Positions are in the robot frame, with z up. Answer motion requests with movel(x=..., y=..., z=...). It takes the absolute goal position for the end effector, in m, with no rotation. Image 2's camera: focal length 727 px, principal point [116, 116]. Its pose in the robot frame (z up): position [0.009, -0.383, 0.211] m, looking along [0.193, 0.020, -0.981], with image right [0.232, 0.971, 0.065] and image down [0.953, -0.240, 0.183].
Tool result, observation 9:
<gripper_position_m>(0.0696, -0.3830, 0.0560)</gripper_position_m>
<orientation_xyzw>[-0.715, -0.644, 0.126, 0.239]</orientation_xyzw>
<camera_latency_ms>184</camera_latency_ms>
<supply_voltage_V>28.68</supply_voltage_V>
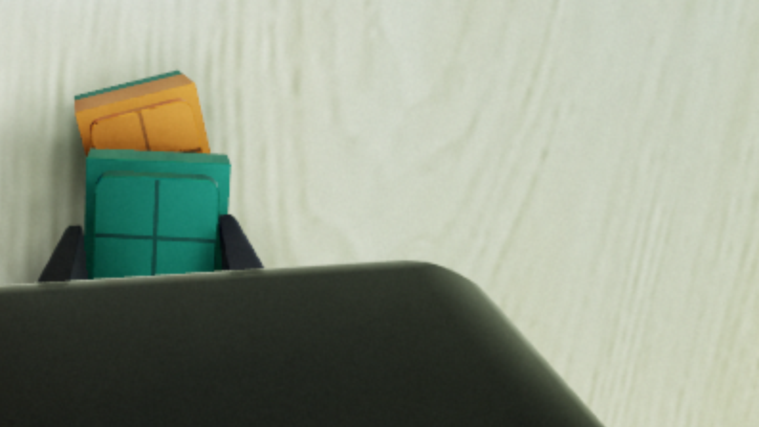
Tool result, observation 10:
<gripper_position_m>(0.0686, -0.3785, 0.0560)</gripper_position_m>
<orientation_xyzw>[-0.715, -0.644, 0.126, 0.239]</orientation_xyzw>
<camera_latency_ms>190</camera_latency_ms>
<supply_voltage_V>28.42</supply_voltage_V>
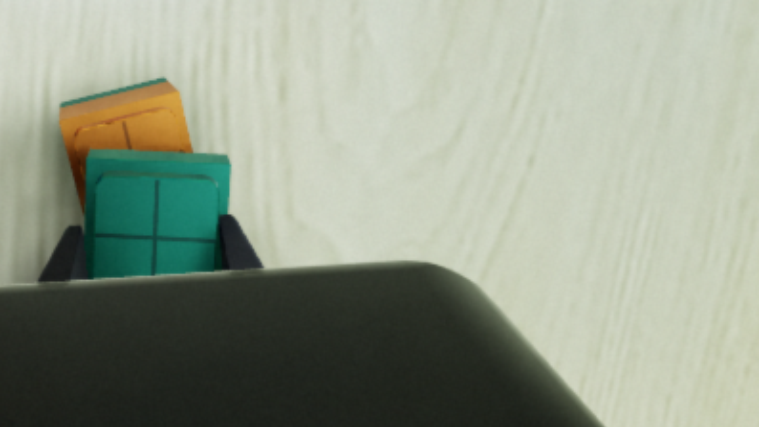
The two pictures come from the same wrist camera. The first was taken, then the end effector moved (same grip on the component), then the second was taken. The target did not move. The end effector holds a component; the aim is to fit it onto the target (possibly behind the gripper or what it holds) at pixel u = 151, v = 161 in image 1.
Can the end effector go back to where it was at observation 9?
movel(x=0.0696, y=-0.3830, z=0.0560)
